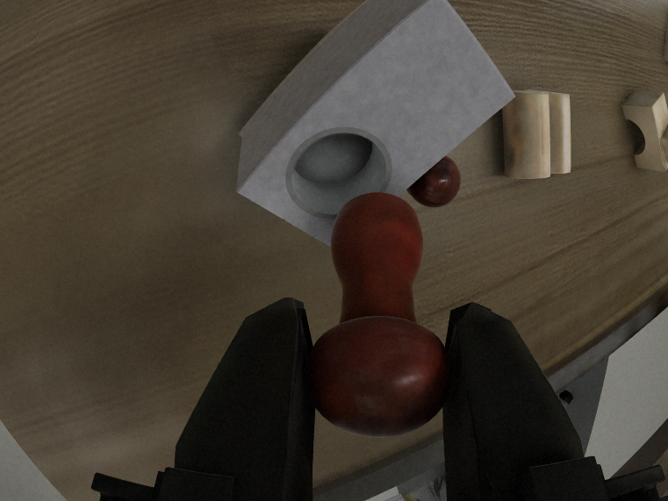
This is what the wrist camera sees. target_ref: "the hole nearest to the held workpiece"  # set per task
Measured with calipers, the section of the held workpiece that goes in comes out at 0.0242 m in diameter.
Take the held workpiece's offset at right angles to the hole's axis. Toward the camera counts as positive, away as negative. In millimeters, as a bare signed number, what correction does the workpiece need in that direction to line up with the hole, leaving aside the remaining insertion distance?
14.2
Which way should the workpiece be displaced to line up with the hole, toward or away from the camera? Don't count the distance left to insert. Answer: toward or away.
toward
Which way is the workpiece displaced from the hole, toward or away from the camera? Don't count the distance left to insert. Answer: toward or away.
away
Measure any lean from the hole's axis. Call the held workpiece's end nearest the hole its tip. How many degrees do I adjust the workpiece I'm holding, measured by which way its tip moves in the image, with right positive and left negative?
-13°
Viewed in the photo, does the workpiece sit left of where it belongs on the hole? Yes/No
No
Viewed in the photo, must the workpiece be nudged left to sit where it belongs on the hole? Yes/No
Yes
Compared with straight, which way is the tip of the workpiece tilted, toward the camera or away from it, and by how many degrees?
Away from the camera, 6°
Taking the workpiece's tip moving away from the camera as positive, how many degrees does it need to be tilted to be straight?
-6°
